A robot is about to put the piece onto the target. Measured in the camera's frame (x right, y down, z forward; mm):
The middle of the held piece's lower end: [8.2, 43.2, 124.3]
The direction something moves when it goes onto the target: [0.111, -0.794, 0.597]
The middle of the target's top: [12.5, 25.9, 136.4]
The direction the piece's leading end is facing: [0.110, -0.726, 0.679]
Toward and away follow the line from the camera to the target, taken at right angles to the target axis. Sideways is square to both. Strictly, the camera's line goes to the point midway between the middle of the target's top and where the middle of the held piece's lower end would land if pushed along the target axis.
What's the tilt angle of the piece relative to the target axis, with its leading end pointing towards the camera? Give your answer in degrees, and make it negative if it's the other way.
-6

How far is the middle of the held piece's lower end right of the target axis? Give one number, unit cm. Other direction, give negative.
-0.2

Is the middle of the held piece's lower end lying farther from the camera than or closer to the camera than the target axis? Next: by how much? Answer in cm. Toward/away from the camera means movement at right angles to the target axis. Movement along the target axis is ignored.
0.1 cm farther

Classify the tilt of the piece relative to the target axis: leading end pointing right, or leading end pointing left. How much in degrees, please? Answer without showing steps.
0°
